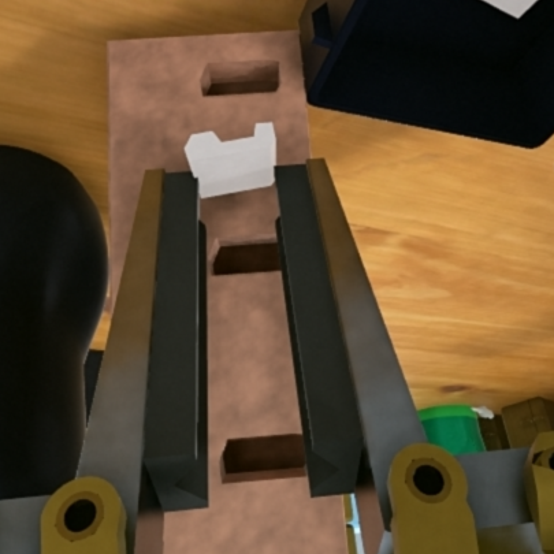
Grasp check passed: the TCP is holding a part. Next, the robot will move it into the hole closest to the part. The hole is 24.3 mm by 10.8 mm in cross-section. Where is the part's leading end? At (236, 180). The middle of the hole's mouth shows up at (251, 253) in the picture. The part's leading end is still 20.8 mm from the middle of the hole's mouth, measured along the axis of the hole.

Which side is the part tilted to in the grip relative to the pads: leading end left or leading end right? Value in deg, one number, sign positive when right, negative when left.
1

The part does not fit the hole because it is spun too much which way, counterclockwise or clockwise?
counterclockwise

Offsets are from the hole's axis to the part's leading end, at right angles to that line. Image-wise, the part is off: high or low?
High

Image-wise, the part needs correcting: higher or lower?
Lower

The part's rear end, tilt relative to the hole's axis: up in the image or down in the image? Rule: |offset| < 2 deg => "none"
Up

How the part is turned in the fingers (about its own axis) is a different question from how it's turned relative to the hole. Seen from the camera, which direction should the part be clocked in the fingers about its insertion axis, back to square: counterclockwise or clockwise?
clockwise
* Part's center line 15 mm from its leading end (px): (231, 154)
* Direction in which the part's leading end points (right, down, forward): [-0.01, 0.31, 0.95]
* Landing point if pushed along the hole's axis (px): (240, 202)
